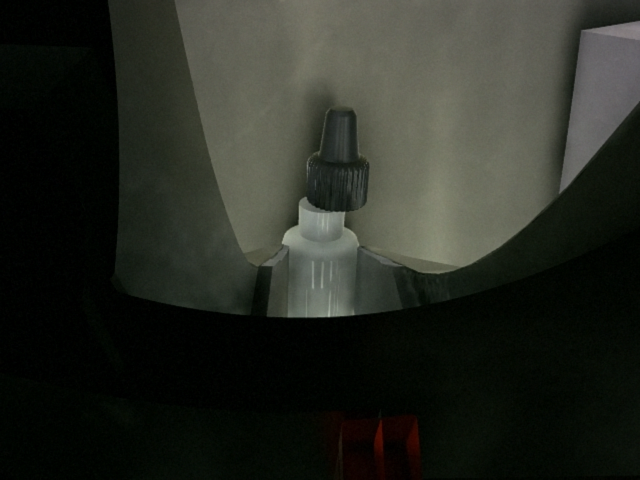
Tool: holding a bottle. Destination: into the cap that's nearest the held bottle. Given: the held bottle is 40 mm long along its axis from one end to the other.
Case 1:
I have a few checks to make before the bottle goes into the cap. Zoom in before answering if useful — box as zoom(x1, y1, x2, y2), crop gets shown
zoom(250, 180, 430, 360)
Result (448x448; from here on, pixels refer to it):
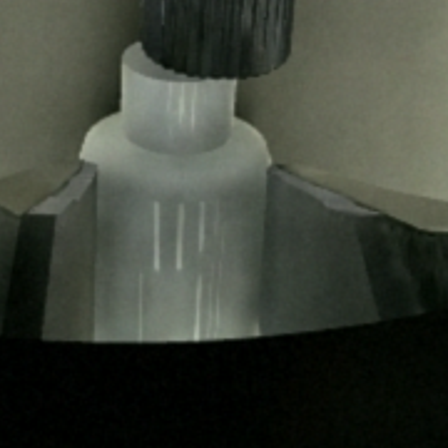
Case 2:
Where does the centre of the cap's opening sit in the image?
(215, 50)
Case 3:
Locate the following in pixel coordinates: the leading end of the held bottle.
(179, 58)
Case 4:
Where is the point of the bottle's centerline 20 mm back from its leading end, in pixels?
(172, 222)
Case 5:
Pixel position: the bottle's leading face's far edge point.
(181, 36)
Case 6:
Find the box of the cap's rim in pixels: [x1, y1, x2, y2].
[154, 25, 276, 77]
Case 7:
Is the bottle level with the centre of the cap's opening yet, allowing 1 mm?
yes
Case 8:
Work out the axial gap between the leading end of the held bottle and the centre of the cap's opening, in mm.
0
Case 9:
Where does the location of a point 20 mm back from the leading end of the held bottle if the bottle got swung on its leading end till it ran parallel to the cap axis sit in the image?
(172, 219)
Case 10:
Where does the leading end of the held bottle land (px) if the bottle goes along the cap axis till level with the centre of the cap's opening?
(179, 56)
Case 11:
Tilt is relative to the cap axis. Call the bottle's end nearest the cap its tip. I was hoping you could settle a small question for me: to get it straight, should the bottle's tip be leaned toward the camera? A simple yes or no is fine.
Yes
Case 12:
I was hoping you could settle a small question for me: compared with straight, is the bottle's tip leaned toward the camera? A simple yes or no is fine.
No
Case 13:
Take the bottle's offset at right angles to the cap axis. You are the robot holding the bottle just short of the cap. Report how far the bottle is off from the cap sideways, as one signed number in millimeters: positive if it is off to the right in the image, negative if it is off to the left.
-4 mm
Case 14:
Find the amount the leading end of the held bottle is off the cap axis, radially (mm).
4
